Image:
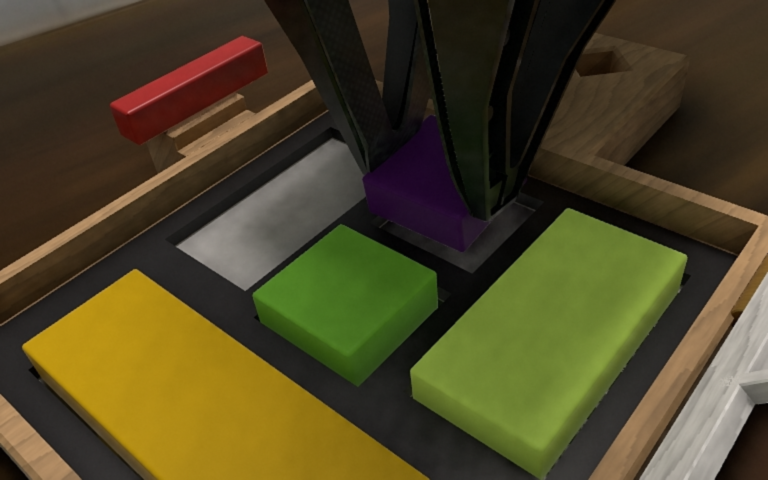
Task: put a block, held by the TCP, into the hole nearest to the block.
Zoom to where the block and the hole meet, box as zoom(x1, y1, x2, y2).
zoom(320, 50, 650, 380)
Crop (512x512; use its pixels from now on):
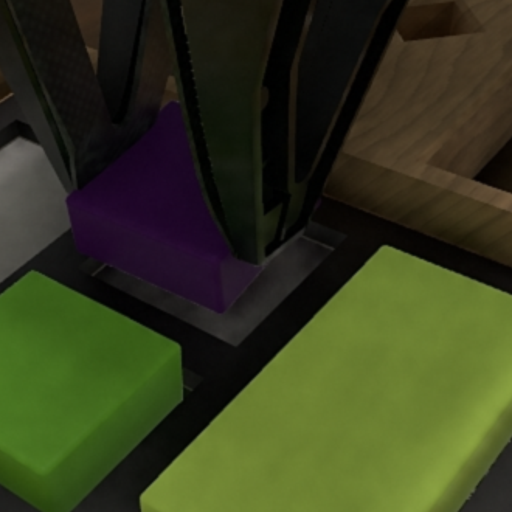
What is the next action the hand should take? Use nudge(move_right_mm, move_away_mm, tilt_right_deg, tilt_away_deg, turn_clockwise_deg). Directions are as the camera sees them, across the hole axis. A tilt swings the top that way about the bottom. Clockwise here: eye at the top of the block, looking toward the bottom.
nudge(2.0, -2.1, 4, 4, 1)
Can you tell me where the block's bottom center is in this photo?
(198, 228)
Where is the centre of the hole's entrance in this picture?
(212, 251)
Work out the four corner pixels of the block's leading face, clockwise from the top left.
(75, 252), (178, 152), (322, 204), (222, 318)
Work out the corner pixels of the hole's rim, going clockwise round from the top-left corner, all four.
(75, 268), (192, 172), (349, 235), (236, 347)
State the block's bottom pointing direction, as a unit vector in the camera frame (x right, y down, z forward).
[0.16, 0.69, 0.71]
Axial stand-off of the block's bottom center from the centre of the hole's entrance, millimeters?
3.0 mm
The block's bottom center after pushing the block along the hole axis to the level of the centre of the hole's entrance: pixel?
(199, 243)
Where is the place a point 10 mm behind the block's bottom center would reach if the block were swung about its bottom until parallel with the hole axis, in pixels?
(196, 175)
